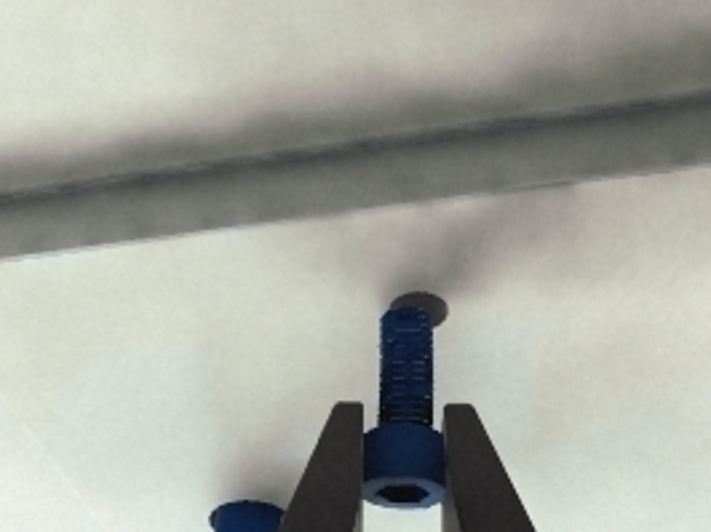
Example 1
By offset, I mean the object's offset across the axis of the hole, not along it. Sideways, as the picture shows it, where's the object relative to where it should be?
Too far left
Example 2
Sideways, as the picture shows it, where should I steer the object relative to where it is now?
Further right
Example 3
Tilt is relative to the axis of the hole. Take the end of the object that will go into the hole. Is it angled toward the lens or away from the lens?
Toward the lens
